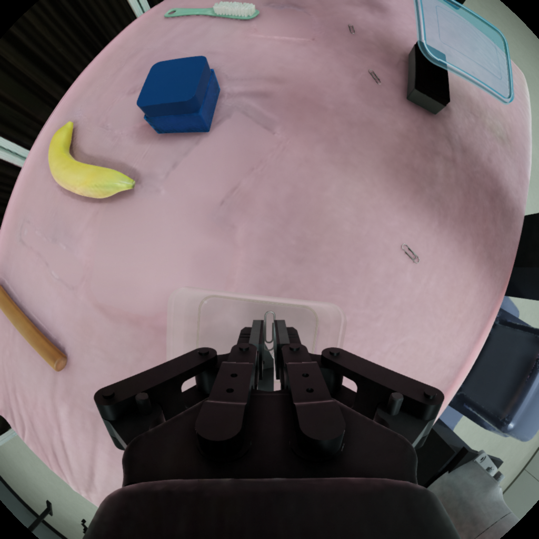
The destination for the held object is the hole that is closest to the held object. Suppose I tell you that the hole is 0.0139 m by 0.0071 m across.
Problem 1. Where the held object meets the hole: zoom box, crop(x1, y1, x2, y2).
crop(230, 290, 330, 390)
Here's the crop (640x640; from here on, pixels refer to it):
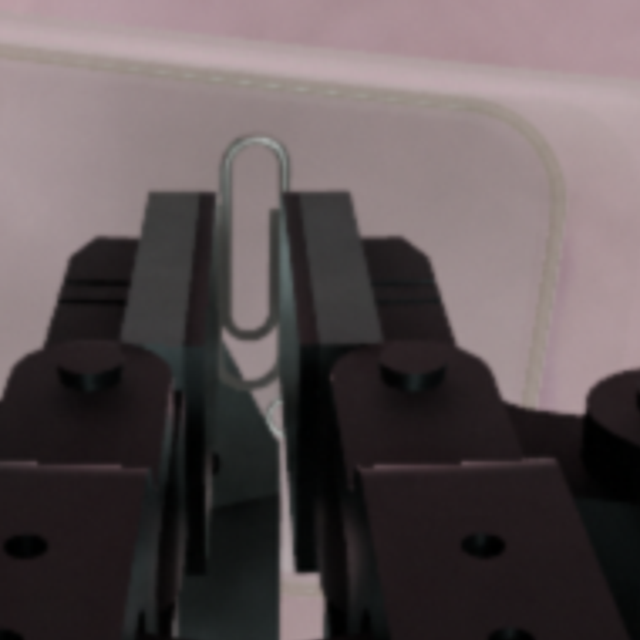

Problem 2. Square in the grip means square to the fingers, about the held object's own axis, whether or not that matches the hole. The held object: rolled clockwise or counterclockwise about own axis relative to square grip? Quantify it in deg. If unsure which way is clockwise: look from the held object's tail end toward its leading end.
7° counterclockwise

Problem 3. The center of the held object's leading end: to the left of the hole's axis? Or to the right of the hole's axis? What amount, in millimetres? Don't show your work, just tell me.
10.0 mm right

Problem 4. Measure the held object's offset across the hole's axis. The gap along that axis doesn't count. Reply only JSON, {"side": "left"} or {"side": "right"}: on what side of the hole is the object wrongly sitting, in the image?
{"side": "right"}

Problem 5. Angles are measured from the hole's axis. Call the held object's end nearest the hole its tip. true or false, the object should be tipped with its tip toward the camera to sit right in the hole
true

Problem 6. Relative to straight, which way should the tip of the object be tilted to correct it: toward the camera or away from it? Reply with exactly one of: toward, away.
toward

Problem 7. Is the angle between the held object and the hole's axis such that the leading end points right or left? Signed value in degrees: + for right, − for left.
0

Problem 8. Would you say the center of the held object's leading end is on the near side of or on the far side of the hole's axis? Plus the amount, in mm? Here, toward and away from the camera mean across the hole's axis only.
0.0 mm

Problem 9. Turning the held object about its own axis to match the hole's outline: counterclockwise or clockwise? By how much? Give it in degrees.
8° clockwise

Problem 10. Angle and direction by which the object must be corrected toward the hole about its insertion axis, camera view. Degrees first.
8° clockwise

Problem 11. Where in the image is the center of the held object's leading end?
[249, 390]

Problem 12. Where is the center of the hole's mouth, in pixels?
[154, 462]

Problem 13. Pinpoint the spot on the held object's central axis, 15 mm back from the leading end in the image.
[250, 259]

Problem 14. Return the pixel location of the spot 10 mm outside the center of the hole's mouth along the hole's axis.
[154, 375]

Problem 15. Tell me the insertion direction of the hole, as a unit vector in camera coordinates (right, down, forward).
[-0.01, 1.00, 0.02]

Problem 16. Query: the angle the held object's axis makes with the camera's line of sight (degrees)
62

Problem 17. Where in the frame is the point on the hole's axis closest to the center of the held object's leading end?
[154, 389]

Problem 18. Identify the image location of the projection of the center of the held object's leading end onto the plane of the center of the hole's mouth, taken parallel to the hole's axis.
[249, 463]

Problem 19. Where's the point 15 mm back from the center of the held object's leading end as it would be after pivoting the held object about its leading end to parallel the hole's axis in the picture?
[251, 253]

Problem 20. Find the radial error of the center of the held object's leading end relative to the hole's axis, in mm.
10.0
